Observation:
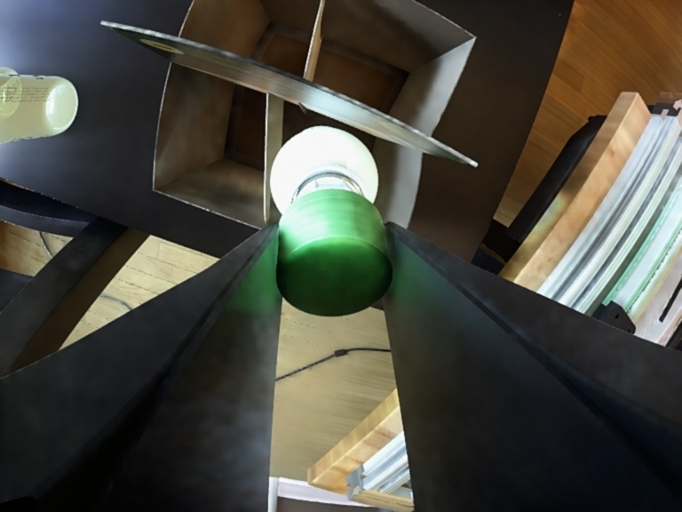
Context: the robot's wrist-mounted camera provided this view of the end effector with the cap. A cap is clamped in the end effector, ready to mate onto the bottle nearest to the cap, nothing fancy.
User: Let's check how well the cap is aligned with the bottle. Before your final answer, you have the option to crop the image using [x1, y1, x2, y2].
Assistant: [250, 150, 400, 300]
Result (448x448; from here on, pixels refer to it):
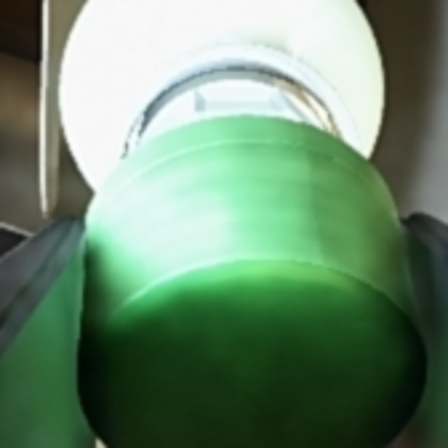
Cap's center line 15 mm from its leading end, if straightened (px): (250, 313)
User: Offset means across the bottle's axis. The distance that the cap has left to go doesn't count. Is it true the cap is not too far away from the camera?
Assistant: No
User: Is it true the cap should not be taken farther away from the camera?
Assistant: Yes
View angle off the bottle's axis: 16°
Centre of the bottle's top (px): (241, 221)
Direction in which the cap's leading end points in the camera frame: [-0.08, -0.68, 0.73]
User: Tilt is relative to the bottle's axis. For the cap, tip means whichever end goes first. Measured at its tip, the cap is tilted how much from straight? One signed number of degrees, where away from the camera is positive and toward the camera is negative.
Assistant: -22°
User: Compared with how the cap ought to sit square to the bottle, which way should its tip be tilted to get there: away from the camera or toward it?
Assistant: Away from the camera
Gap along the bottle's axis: 4.8 mm
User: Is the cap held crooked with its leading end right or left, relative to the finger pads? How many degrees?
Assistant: Left, 1°
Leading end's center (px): (241, 246)
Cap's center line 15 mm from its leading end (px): (253, 380)
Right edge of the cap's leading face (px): (397, 227)
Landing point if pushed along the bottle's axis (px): (239, 229)
